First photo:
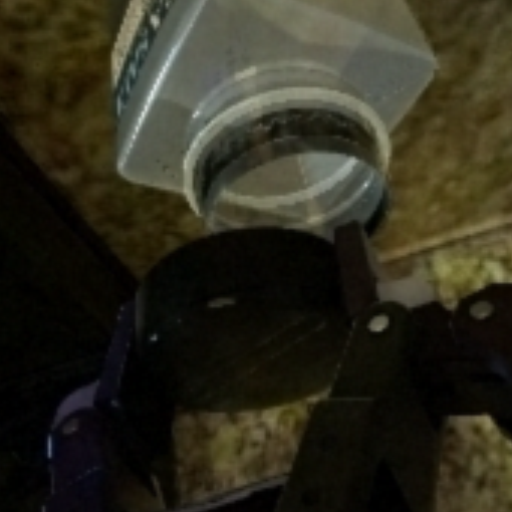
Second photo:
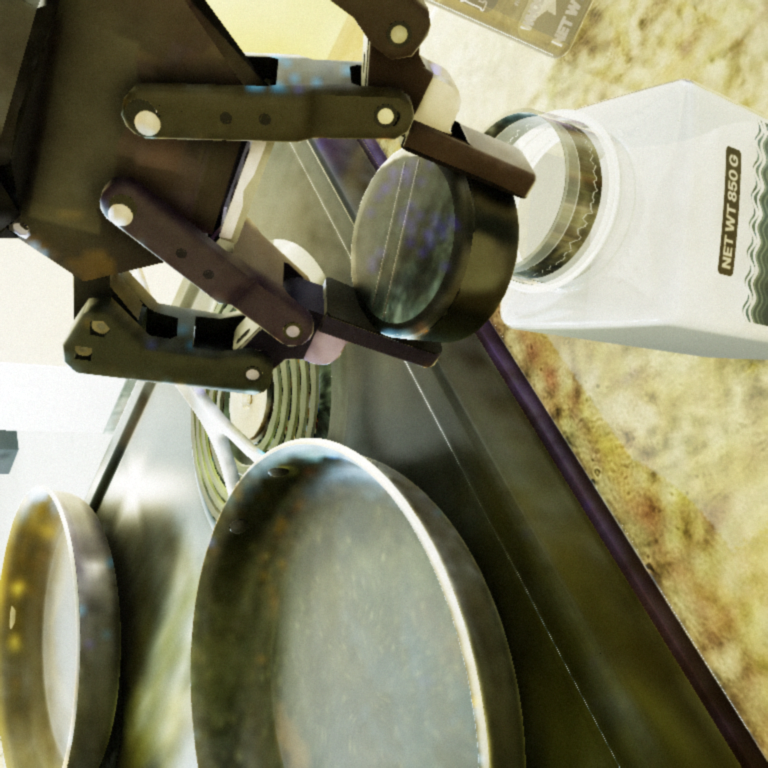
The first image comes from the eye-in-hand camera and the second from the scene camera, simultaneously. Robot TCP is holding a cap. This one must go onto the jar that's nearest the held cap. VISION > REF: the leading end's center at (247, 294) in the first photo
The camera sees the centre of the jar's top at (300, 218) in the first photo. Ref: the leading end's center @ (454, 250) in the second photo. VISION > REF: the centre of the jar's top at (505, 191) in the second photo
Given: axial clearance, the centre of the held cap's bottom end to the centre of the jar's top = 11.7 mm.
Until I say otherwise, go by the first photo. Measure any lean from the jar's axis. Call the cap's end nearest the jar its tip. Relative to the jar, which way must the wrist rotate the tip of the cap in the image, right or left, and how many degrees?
Left, 2 degrees
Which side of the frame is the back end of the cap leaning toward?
Left
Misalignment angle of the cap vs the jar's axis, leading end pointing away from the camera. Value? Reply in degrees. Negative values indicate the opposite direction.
0
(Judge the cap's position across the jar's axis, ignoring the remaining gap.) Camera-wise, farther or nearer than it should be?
Farther
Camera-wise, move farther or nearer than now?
Nearer
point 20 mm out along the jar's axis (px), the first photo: (317, 283)
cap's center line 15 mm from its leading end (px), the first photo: (255, 347)
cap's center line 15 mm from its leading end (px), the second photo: (413, 242)
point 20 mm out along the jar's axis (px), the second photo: (454, 177)
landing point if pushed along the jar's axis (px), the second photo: (483, 256)
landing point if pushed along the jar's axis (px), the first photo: (240, 256)
